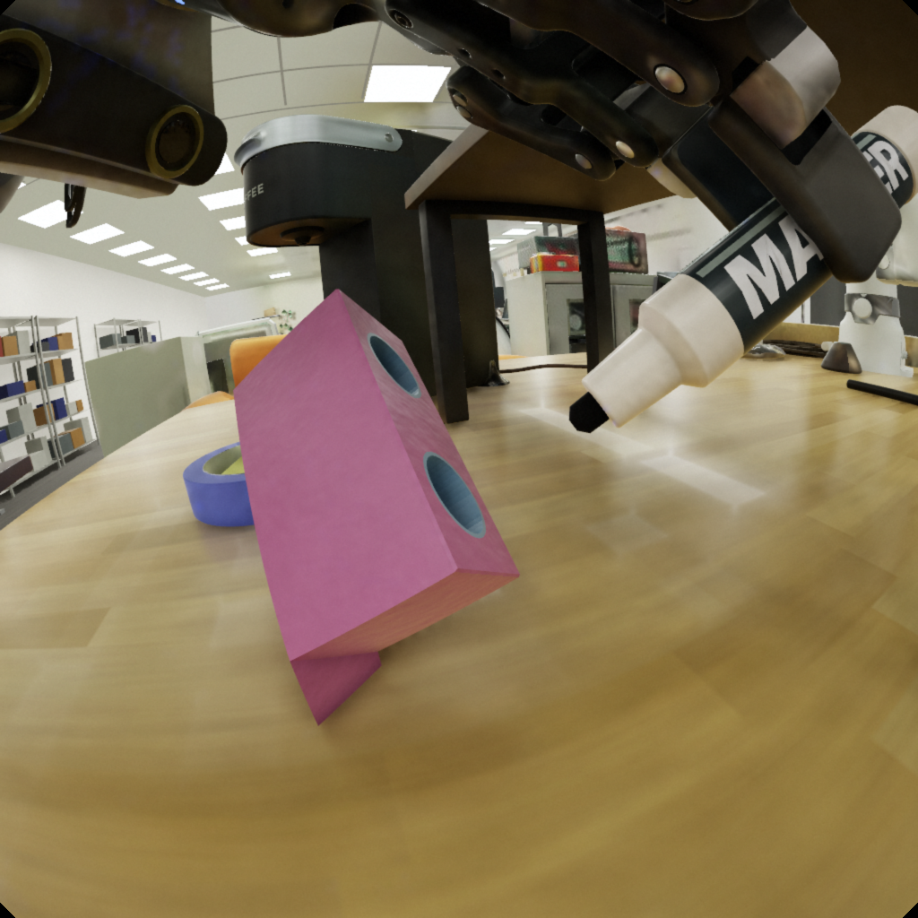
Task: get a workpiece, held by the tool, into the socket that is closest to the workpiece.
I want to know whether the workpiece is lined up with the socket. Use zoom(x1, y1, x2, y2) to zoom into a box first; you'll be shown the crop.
zoom(200, 40, 760, 600)
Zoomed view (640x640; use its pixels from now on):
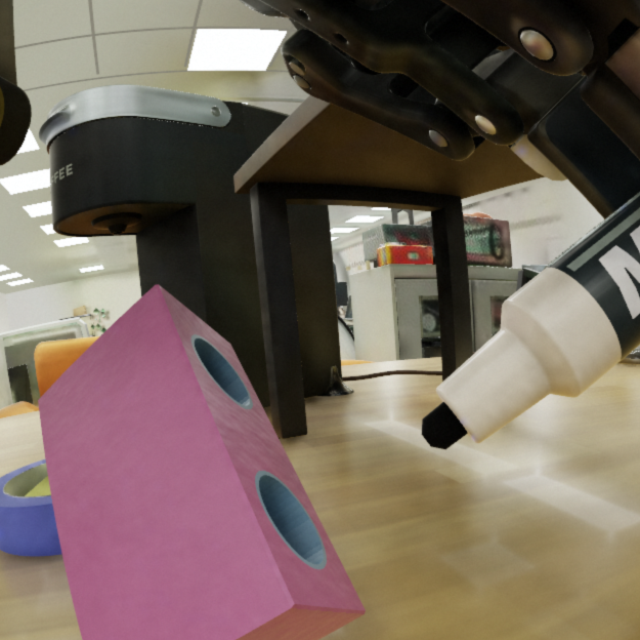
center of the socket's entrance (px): x=292, y=518

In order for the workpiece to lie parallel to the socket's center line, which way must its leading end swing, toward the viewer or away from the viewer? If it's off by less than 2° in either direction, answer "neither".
neither
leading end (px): x=426, y=440

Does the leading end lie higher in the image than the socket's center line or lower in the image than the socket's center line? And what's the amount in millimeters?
lower, 1.6 mm

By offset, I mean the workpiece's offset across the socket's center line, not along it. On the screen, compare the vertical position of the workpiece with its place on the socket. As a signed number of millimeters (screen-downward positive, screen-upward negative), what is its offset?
+1.6 mm
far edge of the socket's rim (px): x=304, y=511
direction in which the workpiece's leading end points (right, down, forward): [-0.75, 0.60, 0.28]
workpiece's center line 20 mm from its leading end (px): x=528, y=359

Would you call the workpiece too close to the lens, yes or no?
Yes

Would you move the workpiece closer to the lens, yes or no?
No
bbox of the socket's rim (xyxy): [259, 475, 323, 564]
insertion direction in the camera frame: [-0.79, 0.55, 0.26]
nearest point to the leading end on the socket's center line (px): x=420, y=432
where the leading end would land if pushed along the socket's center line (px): x=288, y=533
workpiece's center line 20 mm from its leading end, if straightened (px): x=532, y=366
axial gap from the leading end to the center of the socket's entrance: 26.2 mm

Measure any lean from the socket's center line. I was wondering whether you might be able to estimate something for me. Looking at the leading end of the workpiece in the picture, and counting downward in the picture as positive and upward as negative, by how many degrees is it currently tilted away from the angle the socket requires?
+4°

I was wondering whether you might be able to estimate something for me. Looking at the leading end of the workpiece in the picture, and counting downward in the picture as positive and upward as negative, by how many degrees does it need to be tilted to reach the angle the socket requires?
-4°
